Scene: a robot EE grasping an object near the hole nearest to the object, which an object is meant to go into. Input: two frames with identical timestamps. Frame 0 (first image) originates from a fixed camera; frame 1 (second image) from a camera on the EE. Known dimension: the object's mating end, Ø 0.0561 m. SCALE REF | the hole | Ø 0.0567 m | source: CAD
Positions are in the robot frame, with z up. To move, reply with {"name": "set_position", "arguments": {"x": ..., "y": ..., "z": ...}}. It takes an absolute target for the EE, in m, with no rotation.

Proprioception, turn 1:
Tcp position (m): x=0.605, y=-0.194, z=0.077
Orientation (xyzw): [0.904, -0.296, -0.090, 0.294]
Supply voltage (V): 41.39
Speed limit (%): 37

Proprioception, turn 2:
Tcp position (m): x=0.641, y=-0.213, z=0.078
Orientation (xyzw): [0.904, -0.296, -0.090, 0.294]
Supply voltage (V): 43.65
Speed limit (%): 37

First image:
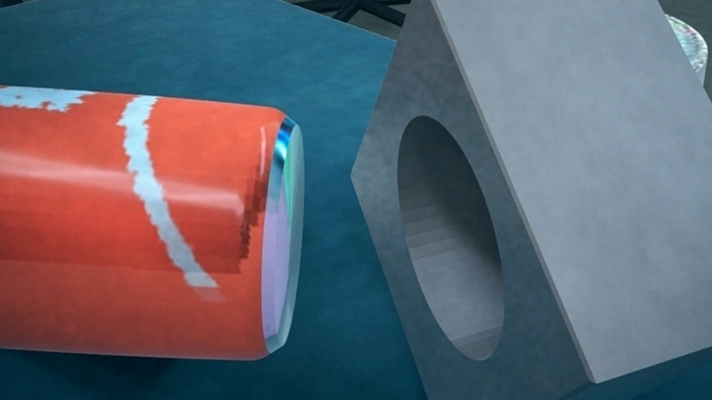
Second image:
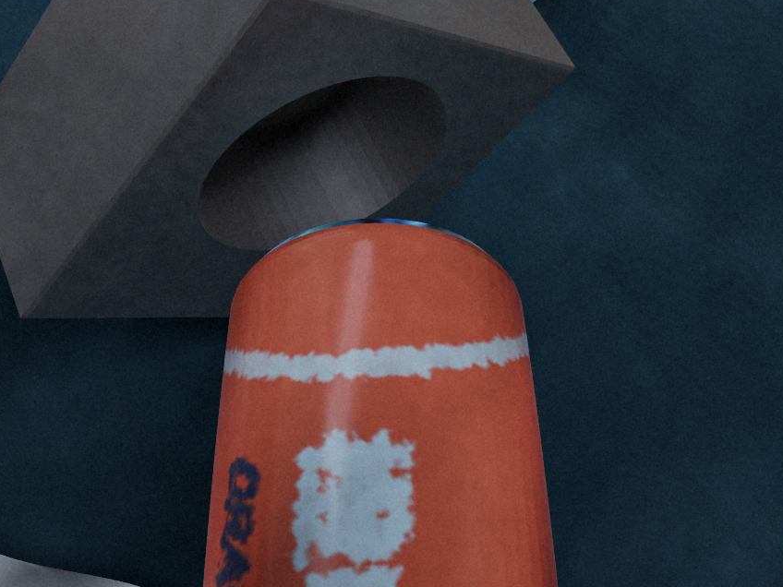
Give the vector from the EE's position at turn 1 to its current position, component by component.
x=0.036, y=-0.019, z=0.001
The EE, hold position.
{"name": "set_position", "arguments": {"x": 0.641, "y": -0.213, "z": 0.078}}
